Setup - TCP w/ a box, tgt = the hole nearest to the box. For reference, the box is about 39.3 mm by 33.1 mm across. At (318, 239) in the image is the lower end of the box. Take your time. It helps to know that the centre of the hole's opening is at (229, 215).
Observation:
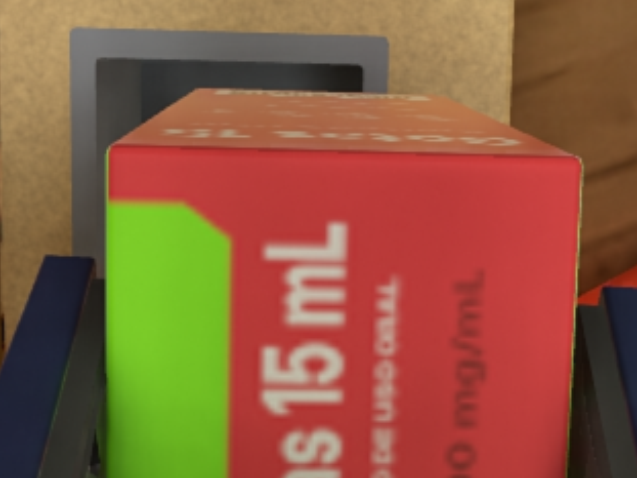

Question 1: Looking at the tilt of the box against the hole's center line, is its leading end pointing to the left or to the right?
Left
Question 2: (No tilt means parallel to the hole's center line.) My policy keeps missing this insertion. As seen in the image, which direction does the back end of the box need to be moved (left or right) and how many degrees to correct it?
Left, 3 degrees
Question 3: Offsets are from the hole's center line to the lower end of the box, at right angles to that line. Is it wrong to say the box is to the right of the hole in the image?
No
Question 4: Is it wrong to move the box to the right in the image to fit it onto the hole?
Yes
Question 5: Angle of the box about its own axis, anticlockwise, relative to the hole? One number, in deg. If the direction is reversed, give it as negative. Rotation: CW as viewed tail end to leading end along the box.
0
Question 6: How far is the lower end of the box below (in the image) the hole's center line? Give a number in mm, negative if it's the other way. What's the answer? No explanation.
1
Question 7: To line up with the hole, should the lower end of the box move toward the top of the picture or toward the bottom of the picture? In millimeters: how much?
1 mm up
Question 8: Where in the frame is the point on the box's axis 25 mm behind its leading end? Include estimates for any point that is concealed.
(322, 272)
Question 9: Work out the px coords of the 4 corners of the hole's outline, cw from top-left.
(95, 57), (363, 64), (357, 366), (98, 361)
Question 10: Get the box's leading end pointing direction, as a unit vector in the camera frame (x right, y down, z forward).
[-0.10, -0.15, 0.98]
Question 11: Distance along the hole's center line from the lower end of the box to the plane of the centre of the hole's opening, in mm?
Unclear when looking along the axis: about 7 to 28 mm. A look from the side would help.
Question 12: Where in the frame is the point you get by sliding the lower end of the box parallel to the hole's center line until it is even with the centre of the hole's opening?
(321, 223)
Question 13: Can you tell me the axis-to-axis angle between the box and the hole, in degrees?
3
